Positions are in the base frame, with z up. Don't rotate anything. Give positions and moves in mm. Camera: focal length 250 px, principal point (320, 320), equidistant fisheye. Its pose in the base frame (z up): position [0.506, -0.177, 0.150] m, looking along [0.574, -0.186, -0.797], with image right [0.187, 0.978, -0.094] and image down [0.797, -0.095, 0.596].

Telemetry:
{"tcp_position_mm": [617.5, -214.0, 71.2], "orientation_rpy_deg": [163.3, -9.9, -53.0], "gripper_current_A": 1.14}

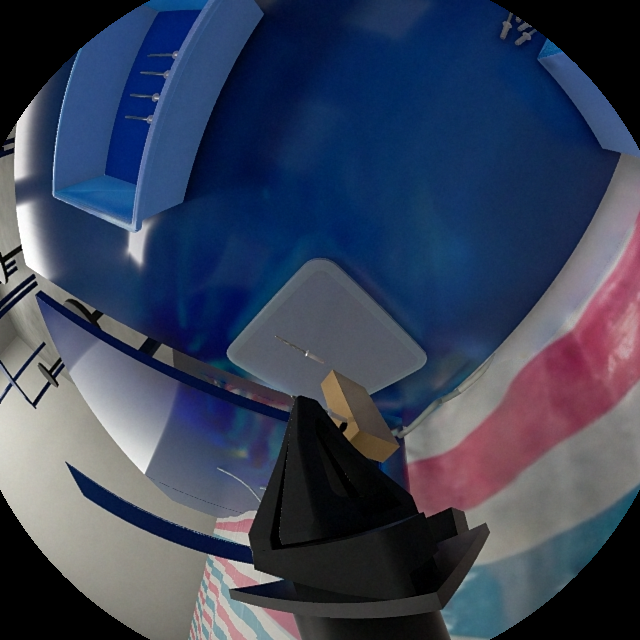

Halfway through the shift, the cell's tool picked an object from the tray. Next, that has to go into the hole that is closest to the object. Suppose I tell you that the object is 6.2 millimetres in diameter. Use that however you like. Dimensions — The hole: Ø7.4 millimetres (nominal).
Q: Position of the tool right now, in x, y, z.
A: [617.5, -214.0, 71.2]

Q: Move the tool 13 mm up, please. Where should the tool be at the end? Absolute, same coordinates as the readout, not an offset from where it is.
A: [617.5, -214.0, 84.2]

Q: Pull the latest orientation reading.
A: [163.3, -9.9, -53.0]

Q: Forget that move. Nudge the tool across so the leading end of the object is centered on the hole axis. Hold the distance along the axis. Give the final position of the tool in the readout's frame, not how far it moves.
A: [621.1, -218.0, 72.8]
